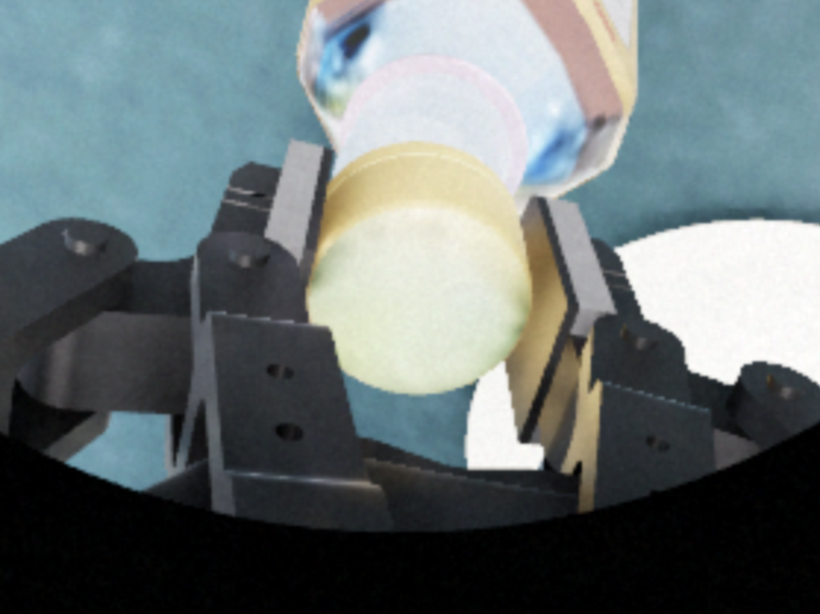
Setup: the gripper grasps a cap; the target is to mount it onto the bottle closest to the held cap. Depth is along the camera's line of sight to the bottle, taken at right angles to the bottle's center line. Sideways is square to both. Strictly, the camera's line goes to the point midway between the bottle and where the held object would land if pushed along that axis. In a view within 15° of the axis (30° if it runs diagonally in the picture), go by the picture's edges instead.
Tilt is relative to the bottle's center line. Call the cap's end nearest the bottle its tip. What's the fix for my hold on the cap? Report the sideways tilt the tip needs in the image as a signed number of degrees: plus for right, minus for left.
12°
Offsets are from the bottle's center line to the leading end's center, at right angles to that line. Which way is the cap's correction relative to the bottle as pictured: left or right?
Left
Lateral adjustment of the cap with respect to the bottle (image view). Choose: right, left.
Left
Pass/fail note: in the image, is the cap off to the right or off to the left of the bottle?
Off to the right
